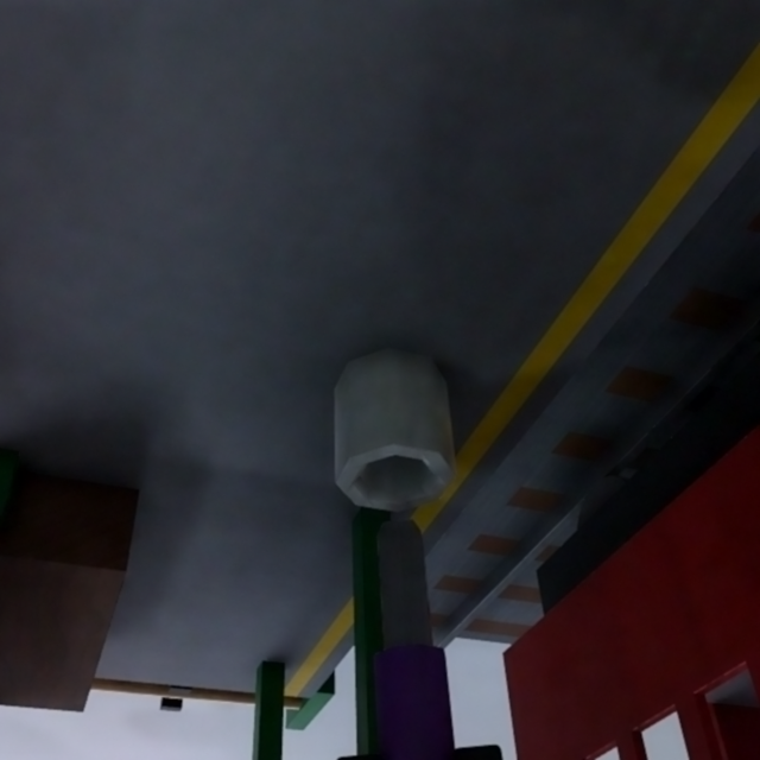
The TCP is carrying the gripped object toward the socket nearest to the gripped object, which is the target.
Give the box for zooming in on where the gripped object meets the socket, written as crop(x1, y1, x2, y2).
crop(250, 360, 600, 710)
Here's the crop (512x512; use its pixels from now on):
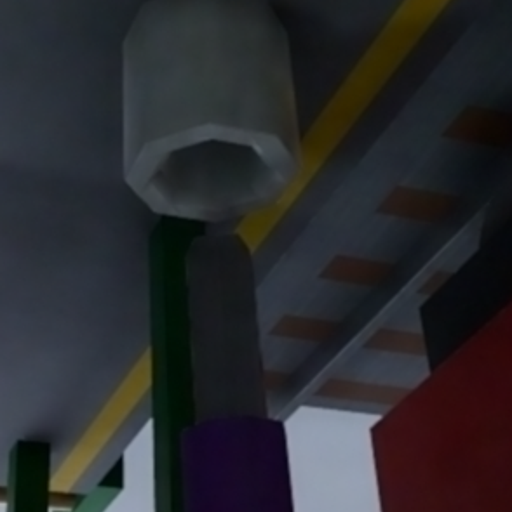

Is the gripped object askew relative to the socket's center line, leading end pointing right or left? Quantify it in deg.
left, 0.9 deg

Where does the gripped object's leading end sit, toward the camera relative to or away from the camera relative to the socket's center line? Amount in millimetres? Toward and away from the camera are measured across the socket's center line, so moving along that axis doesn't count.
toward, 0.7 mm

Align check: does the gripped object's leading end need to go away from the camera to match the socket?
yes

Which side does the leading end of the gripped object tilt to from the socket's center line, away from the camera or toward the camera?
toward

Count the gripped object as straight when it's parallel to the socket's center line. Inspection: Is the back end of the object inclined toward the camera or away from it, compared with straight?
The back end is inclined 5.4° away from the camera.
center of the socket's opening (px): [213, 176]
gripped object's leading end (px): [218, 243]
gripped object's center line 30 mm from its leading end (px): [238, 484]
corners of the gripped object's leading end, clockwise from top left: [189, 234], [243, 229], [247, 252], [195, 257]
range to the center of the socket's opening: 17.1 cm
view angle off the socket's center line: 56.4 deg
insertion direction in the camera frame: [-0.04, -0.76, 0.65]
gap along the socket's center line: 10.7 mm
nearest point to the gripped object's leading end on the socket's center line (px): [217, 246]
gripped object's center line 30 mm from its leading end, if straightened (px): [233, 476]
